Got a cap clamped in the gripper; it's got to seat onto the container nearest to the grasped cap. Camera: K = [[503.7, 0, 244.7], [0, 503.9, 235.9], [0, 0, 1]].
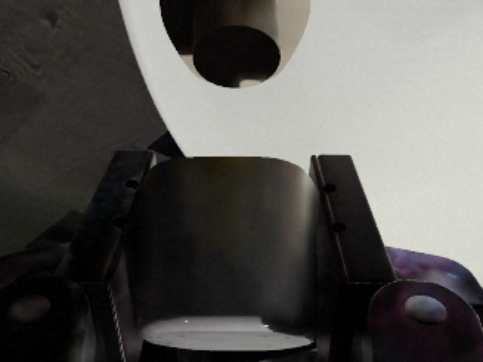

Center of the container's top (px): (237, 59)
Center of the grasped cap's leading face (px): (231, 210)
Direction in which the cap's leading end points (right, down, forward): [0.00, -0.96, 0.28]
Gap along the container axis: 34.2 mm
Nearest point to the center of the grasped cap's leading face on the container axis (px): (240, 210)
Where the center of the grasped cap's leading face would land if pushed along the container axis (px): (229, 59)
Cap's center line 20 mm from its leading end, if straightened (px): (232, 320)

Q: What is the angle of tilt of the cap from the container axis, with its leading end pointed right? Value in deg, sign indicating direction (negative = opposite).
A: 1

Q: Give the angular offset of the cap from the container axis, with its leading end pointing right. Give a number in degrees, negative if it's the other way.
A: 1

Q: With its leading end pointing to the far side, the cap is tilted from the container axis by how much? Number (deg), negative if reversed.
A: -7

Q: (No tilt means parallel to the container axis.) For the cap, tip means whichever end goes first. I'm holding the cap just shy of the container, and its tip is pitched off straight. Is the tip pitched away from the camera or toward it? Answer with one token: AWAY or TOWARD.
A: TOWARD

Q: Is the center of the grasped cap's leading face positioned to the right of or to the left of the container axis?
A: Left

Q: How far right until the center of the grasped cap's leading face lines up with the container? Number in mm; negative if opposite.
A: 1.6
